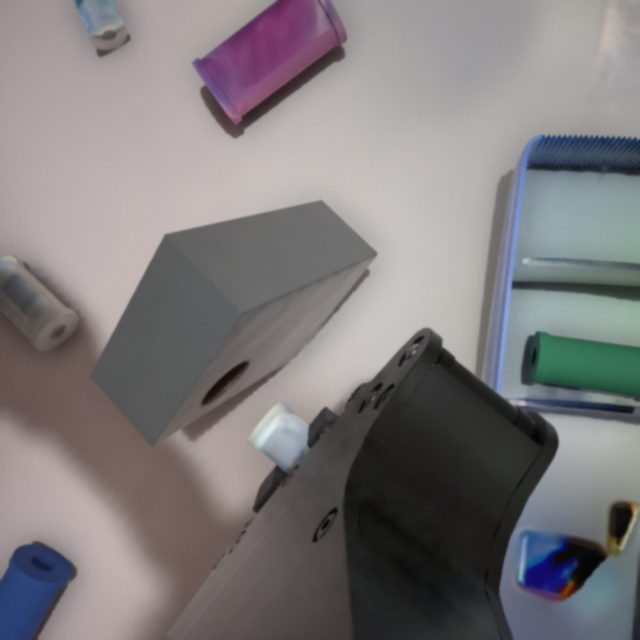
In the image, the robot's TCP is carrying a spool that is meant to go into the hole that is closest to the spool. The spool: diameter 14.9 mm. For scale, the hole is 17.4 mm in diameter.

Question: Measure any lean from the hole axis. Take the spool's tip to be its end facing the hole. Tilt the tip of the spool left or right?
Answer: Right
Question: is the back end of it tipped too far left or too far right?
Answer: right
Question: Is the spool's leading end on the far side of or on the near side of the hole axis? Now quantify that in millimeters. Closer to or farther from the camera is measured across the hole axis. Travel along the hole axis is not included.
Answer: far side, 1.5 mm
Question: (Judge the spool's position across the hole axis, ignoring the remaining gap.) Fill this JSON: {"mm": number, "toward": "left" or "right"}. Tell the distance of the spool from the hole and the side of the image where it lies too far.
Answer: {"mm": 0.7, "toward": "right"}
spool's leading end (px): [265, 421]
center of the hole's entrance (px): [225, 383]
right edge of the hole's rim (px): [248, 361]
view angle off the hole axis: 78°
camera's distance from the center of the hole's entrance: 17.0 cm
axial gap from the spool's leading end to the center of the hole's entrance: 15.3 mm
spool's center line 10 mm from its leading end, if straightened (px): [289, 447]
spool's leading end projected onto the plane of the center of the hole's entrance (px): [228, 382]
